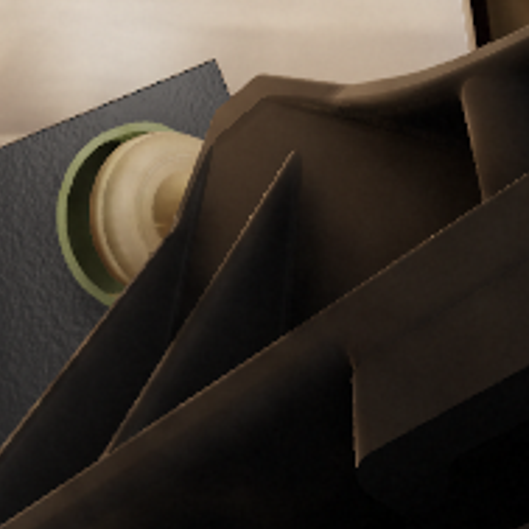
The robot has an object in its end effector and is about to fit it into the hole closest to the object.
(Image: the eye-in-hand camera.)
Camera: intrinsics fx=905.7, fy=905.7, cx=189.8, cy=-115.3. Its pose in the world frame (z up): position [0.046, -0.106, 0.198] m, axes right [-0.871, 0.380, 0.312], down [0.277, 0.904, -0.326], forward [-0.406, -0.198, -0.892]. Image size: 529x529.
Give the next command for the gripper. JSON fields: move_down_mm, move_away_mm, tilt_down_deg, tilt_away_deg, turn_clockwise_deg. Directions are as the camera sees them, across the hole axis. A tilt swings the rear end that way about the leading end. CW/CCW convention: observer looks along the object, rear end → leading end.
{"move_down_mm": 0.3, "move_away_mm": -1.6, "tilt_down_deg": 1, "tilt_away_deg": -9, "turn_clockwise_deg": 0}

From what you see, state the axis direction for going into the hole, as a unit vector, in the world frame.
[0.00, 0.00, -1.00]

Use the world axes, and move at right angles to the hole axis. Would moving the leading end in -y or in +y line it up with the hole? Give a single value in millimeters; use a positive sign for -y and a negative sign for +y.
0

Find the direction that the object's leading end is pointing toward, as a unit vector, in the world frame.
[0.16, -0.05, -0.99]

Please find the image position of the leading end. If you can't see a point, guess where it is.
[158, 213]

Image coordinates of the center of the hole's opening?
[144, 215]

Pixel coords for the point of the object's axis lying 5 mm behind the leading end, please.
[169, 212]

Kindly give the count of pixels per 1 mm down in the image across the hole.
5.3

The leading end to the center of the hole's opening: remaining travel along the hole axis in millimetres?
4 mm

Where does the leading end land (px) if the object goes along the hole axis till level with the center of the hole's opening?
[152, 213]

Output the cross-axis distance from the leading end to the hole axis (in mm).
2 mm
